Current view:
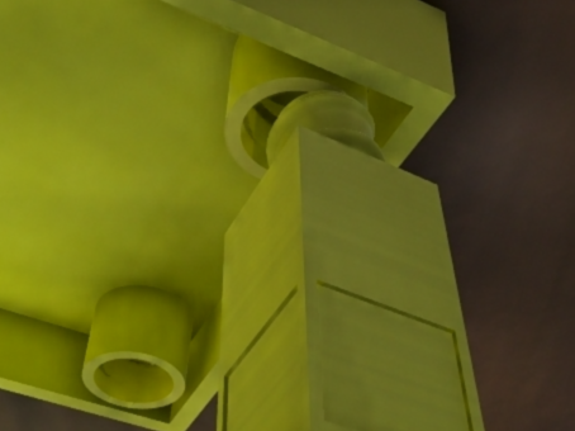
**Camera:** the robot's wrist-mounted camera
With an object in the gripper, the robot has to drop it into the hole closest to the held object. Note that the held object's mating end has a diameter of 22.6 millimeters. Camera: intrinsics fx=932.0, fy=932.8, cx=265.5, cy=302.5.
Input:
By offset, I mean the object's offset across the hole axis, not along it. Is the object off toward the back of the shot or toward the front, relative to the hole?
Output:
Toward the front

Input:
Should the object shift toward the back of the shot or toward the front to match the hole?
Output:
Toward the back

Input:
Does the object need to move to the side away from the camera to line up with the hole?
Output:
Yes

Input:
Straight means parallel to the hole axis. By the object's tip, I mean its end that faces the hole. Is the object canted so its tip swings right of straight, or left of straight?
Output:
Left

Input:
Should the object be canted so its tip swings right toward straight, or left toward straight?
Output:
Right

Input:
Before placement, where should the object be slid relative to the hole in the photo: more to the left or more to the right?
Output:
It should be slid more to the left.

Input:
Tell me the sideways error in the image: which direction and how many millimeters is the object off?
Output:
Right, 5.9 mm

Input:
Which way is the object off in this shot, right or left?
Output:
It's off to the right.

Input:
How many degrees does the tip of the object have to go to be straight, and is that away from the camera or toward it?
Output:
4°, toward the camera
